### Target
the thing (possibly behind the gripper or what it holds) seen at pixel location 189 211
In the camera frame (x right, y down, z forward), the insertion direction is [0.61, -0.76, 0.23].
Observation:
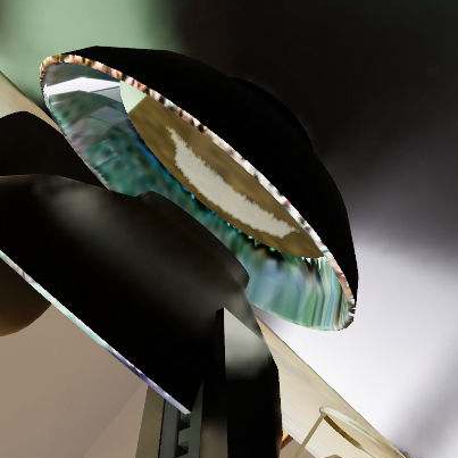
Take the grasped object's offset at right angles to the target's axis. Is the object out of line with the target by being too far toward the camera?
Yes
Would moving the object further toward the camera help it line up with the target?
No
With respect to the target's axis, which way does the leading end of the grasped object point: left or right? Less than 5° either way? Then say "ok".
ok
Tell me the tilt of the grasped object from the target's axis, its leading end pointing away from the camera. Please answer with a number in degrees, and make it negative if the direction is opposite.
-4
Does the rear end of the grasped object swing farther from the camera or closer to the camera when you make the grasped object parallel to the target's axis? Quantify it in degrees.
4° closer
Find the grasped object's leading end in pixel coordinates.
(197, 236)
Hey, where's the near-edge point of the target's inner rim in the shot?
(230, 156)
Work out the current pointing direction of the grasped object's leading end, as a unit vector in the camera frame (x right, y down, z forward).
[0.64, -0.75, 0.16]
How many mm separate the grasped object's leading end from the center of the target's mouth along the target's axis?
4.3 mm
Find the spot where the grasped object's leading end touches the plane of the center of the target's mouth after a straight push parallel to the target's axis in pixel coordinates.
(209, 221)
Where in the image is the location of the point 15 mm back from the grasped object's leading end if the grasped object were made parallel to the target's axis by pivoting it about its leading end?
(152, 290)
